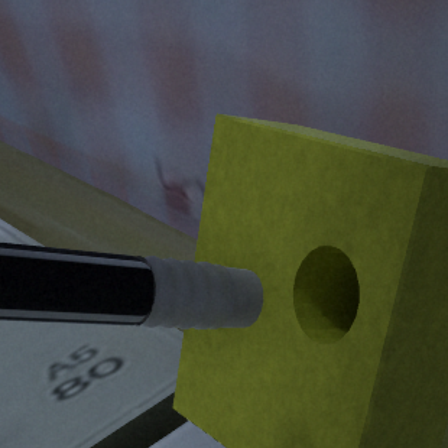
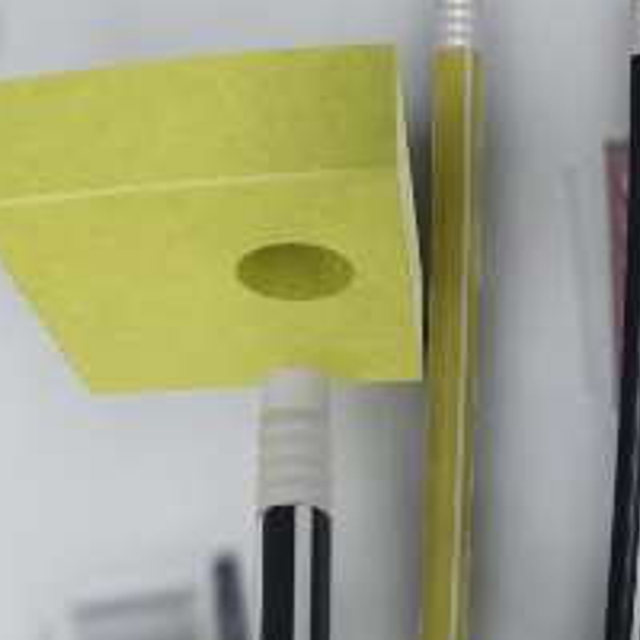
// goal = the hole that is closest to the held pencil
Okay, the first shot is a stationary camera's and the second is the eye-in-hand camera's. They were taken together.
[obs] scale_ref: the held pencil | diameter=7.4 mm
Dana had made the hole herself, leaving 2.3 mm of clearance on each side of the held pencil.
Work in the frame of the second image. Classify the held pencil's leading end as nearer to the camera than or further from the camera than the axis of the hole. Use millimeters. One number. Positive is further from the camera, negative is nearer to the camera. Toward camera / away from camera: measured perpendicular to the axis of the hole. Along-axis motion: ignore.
0.2
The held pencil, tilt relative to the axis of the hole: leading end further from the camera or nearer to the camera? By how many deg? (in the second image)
Further, 4 degrees
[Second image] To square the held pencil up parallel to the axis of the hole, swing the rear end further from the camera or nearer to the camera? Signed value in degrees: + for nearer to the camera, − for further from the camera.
-4
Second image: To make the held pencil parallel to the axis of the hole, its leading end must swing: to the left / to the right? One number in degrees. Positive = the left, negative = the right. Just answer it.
0
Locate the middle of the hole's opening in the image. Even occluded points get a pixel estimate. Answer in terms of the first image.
x=324, y=295
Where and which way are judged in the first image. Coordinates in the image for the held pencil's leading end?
x=248, y=299
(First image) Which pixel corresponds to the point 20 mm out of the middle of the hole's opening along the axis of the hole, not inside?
x=189, y=296
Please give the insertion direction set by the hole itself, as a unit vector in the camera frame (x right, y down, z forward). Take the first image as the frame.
[0.80, -0.10, 0.59]
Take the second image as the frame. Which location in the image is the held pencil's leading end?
x=296, y=378
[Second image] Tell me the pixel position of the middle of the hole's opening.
x=295, y=273
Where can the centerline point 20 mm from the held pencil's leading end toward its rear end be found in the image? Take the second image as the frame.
x=293, y=566
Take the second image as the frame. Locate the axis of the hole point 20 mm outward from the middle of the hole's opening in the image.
x=291, y=452
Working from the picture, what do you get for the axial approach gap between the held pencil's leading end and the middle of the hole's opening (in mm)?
11.9 mm
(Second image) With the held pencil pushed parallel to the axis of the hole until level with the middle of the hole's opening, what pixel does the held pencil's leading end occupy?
x=298, y=274
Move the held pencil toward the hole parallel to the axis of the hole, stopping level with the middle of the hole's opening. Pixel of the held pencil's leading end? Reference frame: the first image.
x=325, y=298
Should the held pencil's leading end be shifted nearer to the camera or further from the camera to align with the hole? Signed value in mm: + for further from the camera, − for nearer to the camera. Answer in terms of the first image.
0.2
